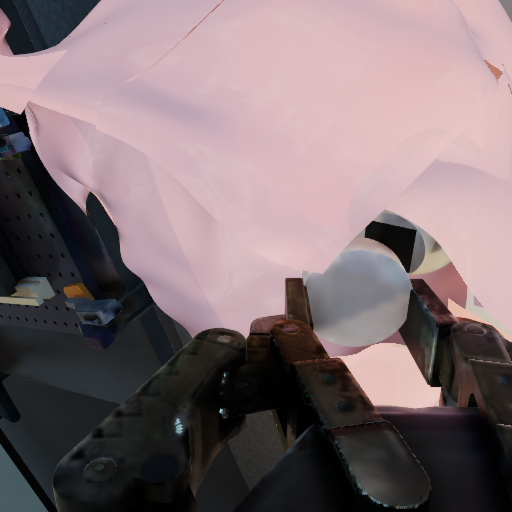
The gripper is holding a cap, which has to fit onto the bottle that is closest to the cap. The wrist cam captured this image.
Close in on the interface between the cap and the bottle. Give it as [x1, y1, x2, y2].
[250, 160, 480, 390]
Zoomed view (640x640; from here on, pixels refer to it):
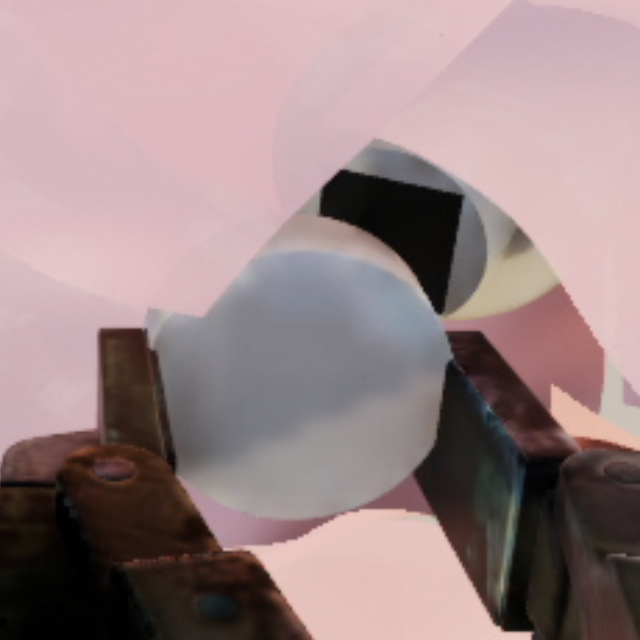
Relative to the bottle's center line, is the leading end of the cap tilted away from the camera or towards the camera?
away
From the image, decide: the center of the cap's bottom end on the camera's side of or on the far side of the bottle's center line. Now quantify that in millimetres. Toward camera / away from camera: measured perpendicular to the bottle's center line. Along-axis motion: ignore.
far side, 2 mm
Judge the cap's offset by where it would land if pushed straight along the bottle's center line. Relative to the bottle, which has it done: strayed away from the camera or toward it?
away
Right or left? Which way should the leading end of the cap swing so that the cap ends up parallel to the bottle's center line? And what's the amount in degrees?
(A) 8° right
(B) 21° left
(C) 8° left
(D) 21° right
D
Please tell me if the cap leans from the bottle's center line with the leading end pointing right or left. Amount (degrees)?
left, 21°
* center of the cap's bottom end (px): [285, 348]
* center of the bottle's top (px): [383, 241]
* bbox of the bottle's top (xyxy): [288, 149, 487, 328]
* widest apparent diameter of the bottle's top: 206 px
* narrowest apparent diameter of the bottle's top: 172 px
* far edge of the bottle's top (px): [336, 309]
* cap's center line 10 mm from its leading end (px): [294, 383]
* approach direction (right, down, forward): [0.51, -0.46, 0.73]
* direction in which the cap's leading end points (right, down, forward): [0.08, -0.39, 0.92]
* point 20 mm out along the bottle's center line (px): [342, 304]
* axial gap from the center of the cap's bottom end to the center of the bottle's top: 33 mm
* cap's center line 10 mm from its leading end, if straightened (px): [258, 387]
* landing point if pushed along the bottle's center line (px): [358, 241]
